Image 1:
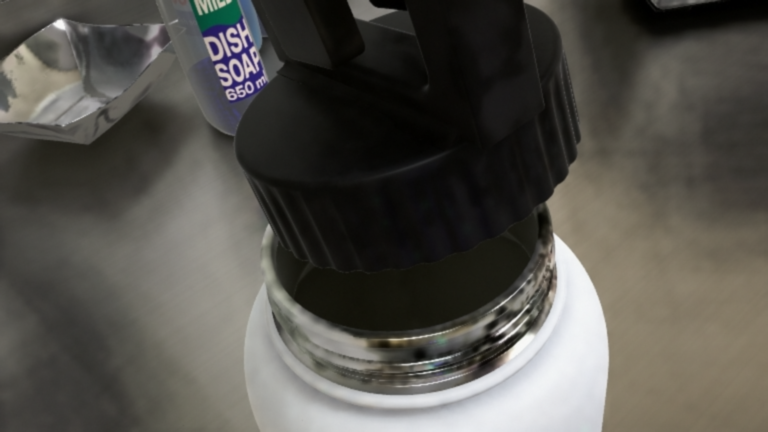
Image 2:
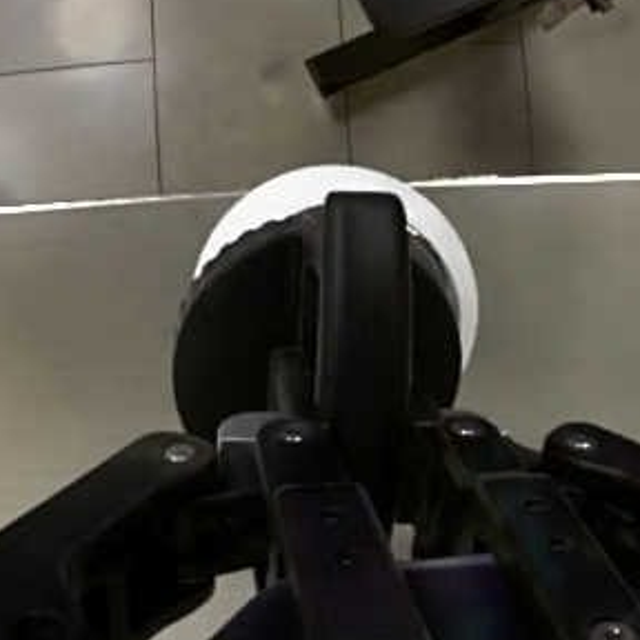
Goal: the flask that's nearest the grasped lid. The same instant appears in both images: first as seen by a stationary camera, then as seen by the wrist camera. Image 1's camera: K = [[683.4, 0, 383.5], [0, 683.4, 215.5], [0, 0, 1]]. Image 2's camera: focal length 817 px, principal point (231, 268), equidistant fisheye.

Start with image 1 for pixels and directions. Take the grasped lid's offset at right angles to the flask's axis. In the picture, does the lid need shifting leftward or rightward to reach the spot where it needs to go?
It needs shifting leftward.
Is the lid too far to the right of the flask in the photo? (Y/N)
Y
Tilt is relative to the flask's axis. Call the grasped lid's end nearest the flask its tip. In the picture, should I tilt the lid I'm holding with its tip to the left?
Yes
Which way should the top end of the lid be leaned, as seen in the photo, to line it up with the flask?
Right
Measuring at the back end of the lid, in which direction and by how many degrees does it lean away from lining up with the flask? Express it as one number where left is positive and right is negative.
+11.2°
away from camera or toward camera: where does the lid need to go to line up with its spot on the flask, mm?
toward camera, 10 mm
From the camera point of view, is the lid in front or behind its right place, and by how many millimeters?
Behind, 10 mm
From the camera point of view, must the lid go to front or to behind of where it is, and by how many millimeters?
To front, 10 mm
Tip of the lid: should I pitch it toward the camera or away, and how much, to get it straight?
Away, 3.7°
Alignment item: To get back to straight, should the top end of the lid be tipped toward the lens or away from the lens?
The top end should be tipped 3.7° toward the lens.
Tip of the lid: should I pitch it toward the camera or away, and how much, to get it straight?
Away, 3.7°
